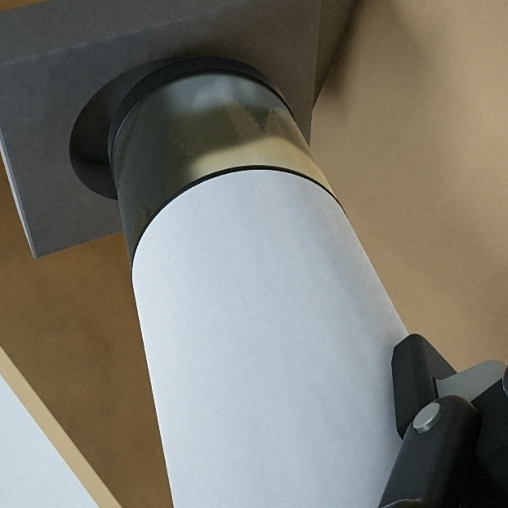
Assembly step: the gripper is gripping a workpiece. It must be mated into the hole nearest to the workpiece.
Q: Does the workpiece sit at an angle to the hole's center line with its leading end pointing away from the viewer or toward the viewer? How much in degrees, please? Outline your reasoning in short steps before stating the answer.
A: If it were straight, the workpiece would be seen about 47° from end-on
It's seen about 31° from end-on
Its tail end leans 47 - 31 = 16° toward the viewer, so its leading end points away from the viewer
So: Away, 16°
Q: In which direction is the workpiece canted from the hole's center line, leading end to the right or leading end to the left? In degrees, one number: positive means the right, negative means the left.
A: 6
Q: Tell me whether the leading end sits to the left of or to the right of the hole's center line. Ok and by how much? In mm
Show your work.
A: Leading end at [201, 140], hole at [159, 133]
Gap along the axis ≈ 10.9 mm
Pushed straight in, it lands at [189, 119]
Its miss has a component of 32.6 px to the right
Scale that way ≈ 2.96 px/mm
Offset = 32.6 / 2.96 = 11.0 mm
So: Right, 11.0 mm
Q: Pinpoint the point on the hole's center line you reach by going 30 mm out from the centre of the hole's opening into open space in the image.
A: [192, 193]
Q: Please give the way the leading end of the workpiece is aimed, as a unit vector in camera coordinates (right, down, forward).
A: [-0.21, -0.53, 0.82]
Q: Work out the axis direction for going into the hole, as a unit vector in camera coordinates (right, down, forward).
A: [-0.40, -0.67, 0.62]
